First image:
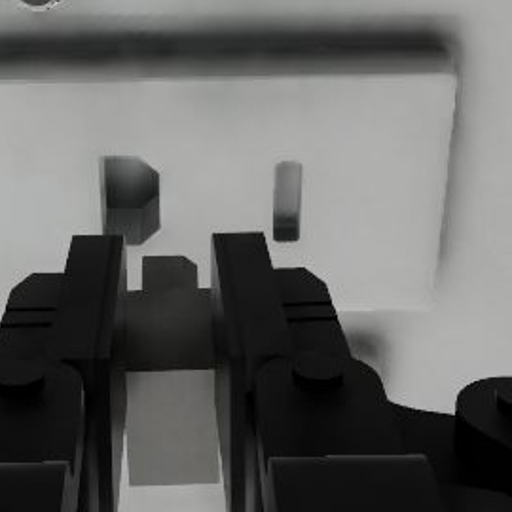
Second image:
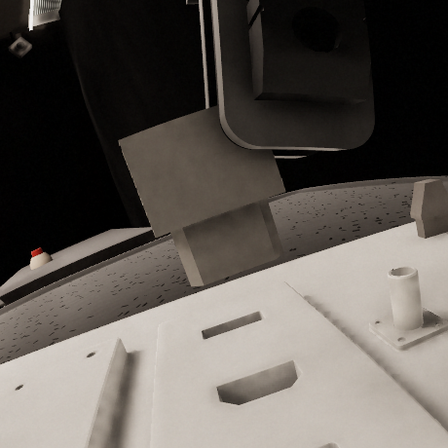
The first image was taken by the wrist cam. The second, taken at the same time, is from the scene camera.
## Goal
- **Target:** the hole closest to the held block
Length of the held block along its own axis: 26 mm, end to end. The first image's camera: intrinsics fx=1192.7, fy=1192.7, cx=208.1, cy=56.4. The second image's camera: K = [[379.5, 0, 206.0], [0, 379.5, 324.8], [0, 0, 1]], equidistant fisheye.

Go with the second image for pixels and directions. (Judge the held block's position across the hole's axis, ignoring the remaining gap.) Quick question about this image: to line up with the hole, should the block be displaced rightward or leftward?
It should be displaced leftward.
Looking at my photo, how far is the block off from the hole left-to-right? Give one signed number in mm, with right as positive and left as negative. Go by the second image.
+2.3 mm
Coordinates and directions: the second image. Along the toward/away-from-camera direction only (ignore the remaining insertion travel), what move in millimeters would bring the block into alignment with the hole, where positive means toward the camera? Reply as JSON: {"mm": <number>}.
{"mm": -7.0}
